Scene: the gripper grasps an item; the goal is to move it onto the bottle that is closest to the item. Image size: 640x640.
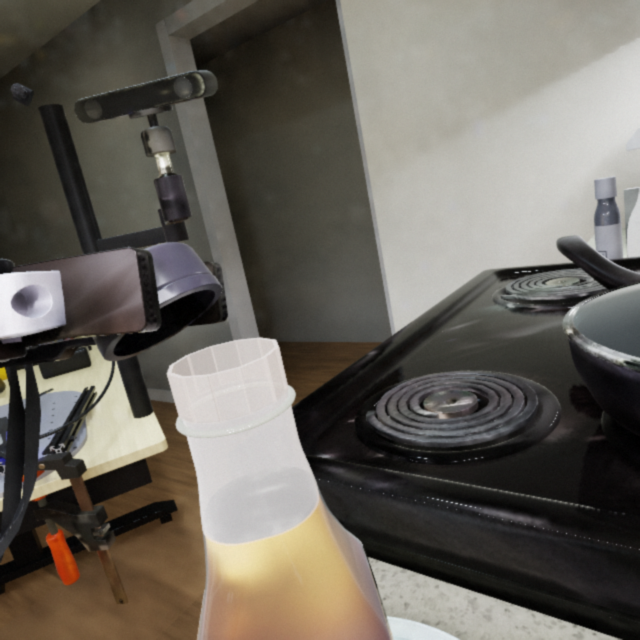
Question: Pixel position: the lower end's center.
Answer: (166, 323)

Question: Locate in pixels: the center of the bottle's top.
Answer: (223, 356)

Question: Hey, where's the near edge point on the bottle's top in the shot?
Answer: (230, 370)

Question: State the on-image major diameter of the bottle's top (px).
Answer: 114 px

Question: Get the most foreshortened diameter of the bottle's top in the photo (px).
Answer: 29 px

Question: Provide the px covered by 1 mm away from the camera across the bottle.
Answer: 0.8

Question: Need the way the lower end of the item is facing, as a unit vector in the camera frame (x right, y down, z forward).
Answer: [0.58, 0.81, -0.08]

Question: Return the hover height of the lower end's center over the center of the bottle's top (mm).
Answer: 13.6 mm

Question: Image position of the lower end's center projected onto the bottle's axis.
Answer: (213, 314)

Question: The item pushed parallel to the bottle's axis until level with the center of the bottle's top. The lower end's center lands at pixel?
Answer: (178, 364)

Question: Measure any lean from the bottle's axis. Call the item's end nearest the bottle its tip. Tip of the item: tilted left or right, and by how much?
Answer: Right by 18°

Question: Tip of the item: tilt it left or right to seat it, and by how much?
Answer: Left by 18°

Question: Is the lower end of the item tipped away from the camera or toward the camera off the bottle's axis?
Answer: Toward

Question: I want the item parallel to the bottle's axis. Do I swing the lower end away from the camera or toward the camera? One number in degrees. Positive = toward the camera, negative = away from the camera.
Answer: -24
